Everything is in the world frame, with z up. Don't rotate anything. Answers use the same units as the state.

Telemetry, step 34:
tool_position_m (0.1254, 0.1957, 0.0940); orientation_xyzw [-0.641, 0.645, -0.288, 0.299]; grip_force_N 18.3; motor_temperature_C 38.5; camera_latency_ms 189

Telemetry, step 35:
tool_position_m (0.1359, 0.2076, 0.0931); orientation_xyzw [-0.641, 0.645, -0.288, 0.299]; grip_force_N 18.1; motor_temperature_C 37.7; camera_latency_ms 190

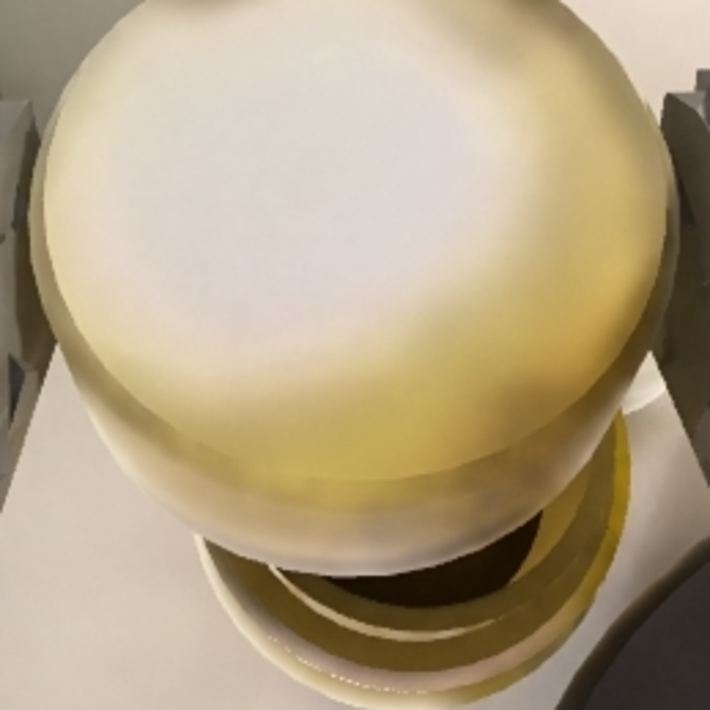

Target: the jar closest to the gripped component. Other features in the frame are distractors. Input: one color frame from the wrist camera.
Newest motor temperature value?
37.7 C
